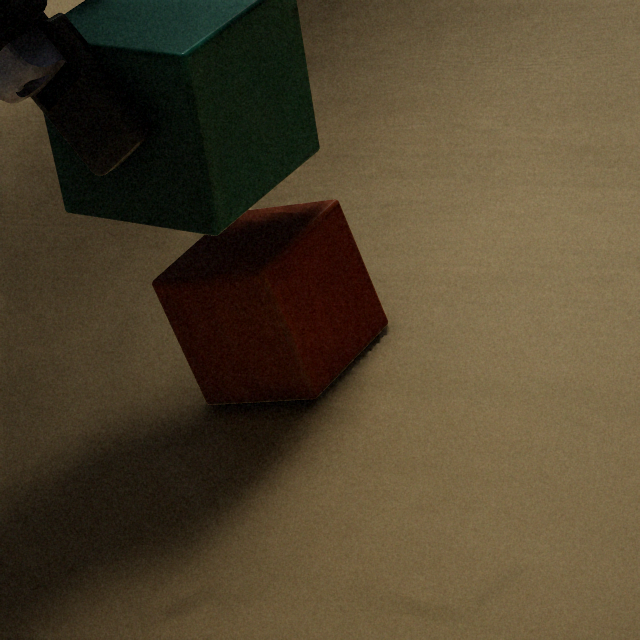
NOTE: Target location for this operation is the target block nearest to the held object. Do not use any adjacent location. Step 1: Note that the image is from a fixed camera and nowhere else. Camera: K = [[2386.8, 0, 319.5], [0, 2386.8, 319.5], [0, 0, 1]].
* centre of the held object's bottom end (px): (194, 182)
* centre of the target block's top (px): (243, 239)
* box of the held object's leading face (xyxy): [63, 130, 322, 239]
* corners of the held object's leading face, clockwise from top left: (63, 214), (173, 130), (322, 150), (217, 239)
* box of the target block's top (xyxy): [147, 196, 340, 282]
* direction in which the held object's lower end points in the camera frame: [0.15, 0.86, 0.49]
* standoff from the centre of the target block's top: 18.8 mm
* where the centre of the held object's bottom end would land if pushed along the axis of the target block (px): (221, 244)
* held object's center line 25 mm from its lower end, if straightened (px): (156, 98)
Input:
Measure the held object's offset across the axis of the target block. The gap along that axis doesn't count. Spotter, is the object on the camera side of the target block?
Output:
No
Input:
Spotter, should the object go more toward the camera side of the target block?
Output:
Yes
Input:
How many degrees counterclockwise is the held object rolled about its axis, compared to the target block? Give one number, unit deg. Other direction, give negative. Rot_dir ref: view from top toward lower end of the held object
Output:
0
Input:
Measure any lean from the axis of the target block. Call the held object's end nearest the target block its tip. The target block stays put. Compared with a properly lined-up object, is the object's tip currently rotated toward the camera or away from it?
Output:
The tip is rotated 9° away from the camera.
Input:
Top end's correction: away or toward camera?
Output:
away
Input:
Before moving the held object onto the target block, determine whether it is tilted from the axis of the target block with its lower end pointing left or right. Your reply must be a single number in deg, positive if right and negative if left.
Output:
-11
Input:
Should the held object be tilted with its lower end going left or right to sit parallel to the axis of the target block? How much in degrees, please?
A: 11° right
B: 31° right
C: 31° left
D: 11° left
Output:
A
